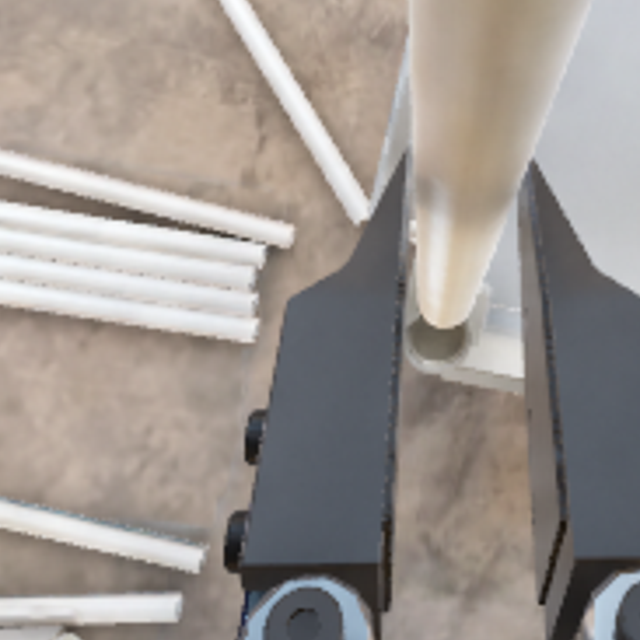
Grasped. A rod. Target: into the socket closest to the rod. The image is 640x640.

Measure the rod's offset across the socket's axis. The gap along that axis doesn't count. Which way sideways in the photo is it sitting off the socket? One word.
right
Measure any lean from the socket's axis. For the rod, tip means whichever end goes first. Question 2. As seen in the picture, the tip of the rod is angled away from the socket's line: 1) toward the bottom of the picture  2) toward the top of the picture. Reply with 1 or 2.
1
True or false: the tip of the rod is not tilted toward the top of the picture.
True
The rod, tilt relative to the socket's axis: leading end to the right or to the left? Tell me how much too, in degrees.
1° left
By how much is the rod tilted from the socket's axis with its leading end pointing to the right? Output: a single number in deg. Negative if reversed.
-1
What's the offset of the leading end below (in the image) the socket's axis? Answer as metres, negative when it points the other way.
-0.0097
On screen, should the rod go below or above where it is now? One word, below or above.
below
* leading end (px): (445, 299)
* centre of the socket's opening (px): (436, 338)
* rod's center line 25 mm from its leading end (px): (448, 284)
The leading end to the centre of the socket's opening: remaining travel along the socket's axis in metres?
Hard to tell when looking along the axis: probably 0.0000 to 0.0200 m. A look from the side would settle it.
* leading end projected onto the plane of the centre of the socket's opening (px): (445, 299)
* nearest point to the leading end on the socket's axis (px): (436, 338)
